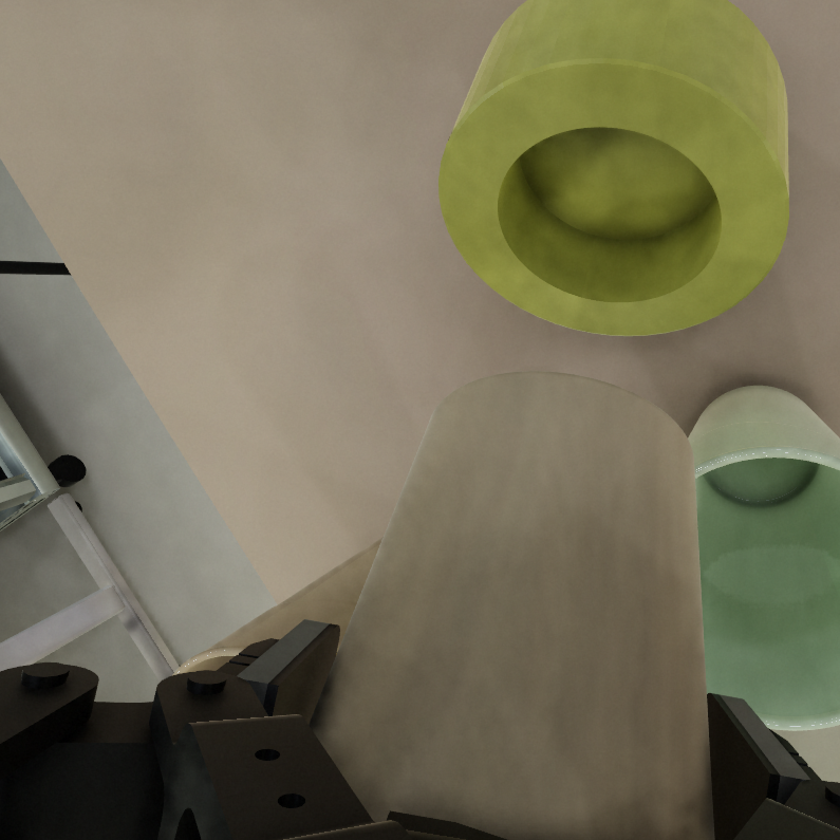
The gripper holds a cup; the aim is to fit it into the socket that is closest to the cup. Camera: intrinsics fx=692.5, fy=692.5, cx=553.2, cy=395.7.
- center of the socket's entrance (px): (606, 226)
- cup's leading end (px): (560, 449)
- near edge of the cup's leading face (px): (575, 370)
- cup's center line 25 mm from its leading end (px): (544, 543)
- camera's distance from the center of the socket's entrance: 24.1 cm
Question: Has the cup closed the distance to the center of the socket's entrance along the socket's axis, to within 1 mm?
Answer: no
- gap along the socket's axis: 94.7 mm
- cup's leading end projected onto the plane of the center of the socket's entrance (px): (610, 196)
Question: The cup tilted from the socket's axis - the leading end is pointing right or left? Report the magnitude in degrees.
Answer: 2° left
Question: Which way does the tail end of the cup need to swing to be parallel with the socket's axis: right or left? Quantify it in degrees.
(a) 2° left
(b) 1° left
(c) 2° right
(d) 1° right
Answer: a
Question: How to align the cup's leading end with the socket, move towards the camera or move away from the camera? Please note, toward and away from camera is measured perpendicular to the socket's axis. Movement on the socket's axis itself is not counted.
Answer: away
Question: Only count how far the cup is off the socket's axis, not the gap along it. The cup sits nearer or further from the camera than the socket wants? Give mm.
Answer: Nearer, 12.6 mm.
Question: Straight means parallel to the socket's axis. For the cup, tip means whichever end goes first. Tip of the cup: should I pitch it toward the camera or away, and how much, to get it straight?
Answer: Toward, 2°
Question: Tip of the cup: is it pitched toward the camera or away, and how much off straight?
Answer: Away, 2°
